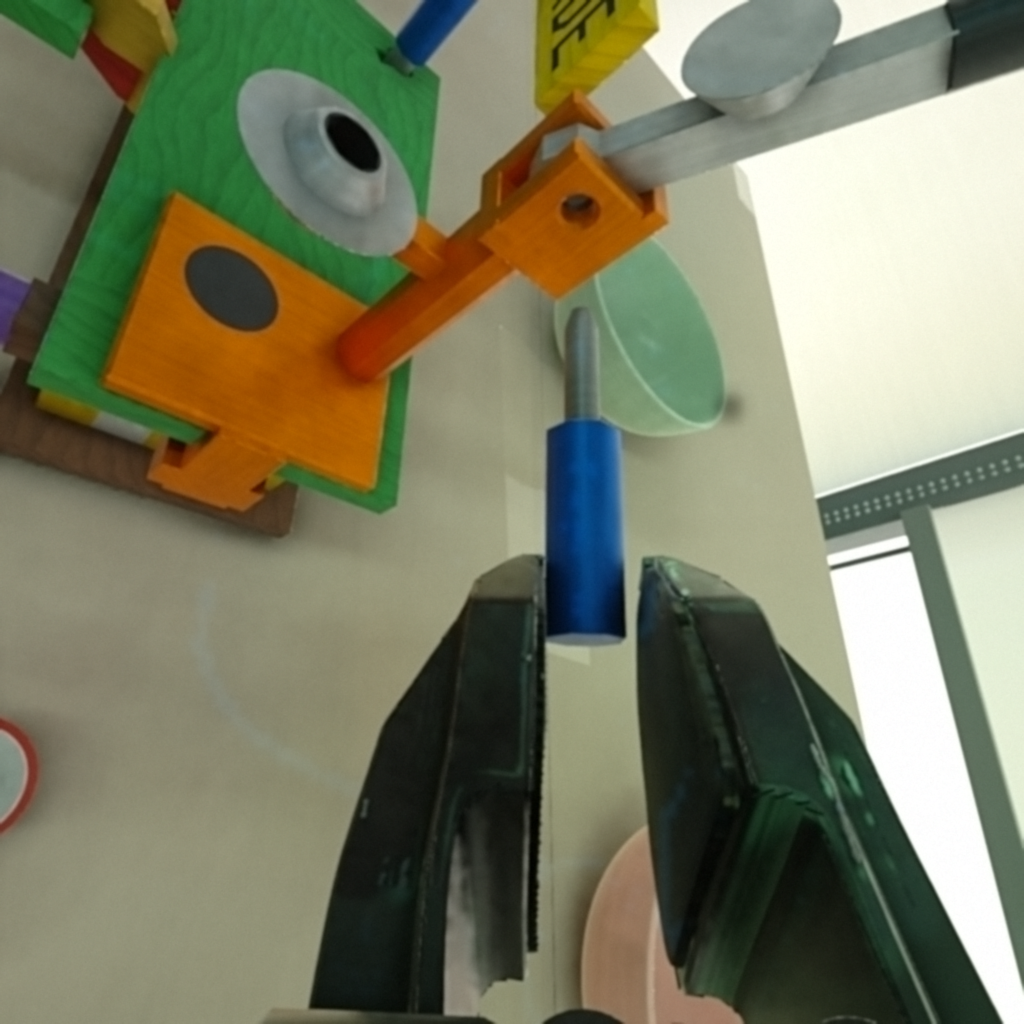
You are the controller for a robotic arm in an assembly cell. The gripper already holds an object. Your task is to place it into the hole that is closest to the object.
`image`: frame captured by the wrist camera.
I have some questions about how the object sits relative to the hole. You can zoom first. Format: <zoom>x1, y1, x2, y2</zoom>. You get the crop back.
<zoom>480, 140, 800, 460</zoom>
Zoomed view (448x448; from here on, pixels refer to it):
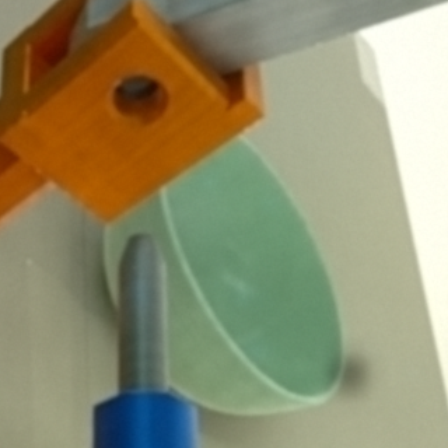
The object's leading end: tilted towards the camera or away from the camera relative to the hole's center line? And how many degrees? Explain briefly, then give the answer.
If it were straight, the object would be seen about 48° from end-on
It's seen about 54° from end-on
Its back end leans 54 - 48 = 6° away from the camera, so its leading end points towards the camera
=> 6 degrees towards
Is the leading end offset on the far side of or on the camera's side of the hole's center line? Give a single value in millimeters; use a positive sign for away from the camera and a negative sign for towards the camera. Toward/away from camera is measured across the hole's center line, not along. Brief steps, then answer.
Leading end at (140, 240), hole at (137, 100)
Gap along the axis ≈ 18.8 mm
Pushed straight in, it lands at (139, 133)
Its miss has a component of 32.6 px away from the camera
Scale that way ≈ 6.1 px/mm
Offset = 32.6 / 6.1 = 5.3 mm
=> 5.3
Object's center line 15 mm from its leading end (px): (142, 343)
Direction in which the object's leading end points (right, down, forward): [0.02, -0.94, 0.33]
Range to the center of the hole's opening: 13.5 cm
